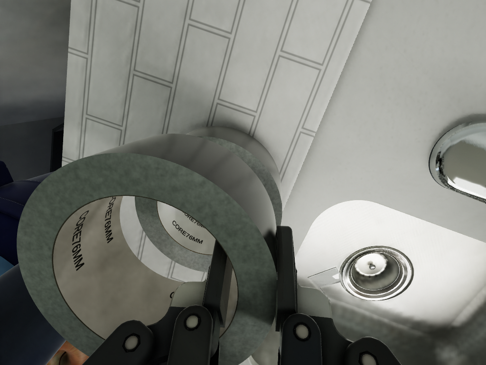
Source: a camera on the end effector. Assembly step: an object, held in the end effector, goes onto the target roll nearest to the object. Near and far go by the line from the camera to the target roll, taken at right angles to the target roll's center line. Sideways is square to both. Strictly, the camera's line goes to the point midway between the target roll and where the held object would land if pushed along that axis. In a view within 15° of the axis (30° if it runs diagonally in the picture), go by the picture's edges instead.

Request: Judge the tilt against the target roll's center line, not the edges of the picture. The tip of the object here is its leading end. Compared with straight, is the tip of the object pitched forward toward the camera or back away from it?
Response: The tip is pitched back away from the camera.
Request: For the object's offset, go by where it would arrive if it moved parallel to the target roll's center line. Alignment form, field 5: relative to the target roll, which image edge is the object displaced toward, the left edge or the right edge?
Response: Left edge
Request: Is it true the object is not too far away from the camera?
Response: Yes
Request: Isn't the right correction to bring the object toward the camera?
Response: No
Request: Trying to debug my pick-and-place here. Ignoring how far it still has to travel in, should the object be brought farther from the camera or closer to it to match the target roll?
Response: Farther
